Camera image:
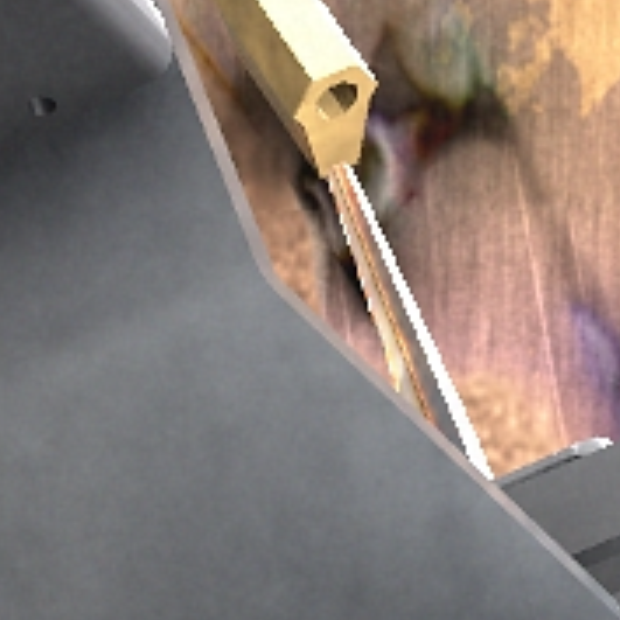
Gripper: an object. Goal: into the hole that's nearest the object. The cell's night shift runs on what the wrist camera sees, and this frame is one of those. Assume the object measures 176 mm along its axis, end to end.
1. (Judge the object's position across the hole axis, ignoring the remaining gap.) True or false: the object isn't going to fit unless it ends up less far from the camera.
False
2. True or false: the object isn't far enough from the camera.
True
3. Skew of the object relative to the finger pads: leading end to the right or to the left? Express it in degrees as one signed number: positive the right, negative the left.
0.0
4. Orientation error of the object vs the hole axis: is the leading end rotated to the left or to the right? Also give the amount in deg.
10.8° right
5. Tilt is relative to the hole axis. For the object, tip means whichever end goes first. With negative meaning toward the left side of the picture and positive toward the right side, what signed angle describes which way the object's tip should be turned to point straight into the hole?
-10.8°
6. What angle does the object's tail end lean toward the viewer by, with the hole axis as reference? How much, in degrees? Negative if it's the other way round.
7.6
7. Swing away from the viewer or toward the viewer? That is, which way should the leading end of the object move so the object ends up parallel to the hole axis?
Toward
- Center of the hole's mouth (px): (336, 100)
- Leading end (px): (339, 172)
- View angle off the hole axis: 56.6°
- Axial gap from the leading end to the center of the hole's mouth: 16.9 mm
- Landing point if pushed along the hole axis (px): (300, 115)
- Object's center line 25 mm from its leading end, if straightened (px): (397, 258)
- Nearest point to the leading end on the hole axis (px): (374, 156)
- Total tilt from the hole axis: 13.2°
